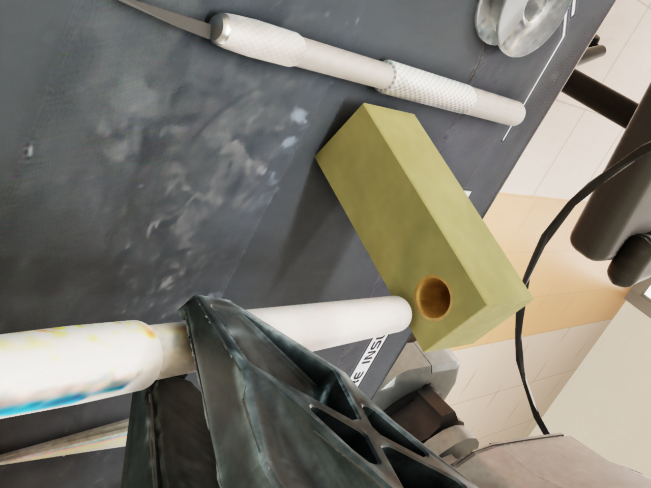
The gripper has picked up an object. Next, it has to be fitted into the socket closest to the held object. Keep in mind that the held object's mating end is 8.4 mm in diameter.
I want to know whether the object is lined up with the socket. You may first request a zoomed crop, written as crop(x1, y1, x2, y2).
crop(280, 200, 490, 410)
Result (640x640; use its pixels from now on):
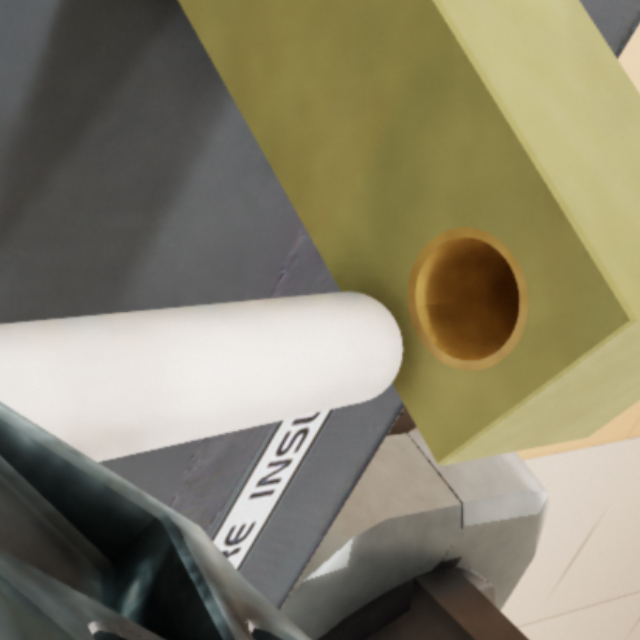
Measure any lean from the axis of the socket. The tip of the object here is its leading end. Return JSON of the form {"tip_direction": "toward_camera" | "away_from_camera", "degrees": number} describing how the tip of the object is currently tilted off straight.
{"tip_direction": "away_from_camera", "degrees": 17}
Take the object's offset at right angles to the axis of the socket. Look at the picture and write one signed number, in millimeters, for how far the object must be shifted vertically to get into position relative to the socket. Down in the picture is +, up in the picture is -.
-2.6 mm
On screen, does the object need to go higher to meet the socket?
Yes
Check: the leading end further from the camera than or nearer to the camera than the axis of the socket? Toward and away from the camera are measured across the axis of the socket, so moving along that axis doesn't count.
Further
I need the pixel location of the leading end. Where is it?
x=350, y=347
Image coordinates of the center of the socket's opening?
x=466, y=298
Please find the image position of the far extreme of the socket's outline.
x=415, y=304
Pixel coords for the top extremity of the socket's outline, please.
x=459, y=237
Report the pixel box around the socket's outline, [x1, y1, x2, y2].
[415, 237, 519, 360]
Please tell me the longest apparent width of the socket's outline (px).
124 px
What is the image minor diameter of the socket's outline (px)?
103 px
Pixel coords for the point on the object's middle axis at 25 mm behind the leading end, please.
x=216, y=368
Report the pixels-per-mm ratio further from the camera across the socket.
11.4
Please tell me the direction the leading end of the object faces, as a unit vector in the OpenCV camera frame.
[0.43, 0.03, 0.90]
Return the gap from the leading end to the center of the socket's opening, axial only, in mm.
2.2 mm
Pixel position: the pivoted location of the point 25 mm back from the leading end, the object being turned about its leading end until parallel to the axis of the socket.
x=124, y=373
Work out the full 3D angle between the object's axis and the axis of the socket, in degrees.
17°
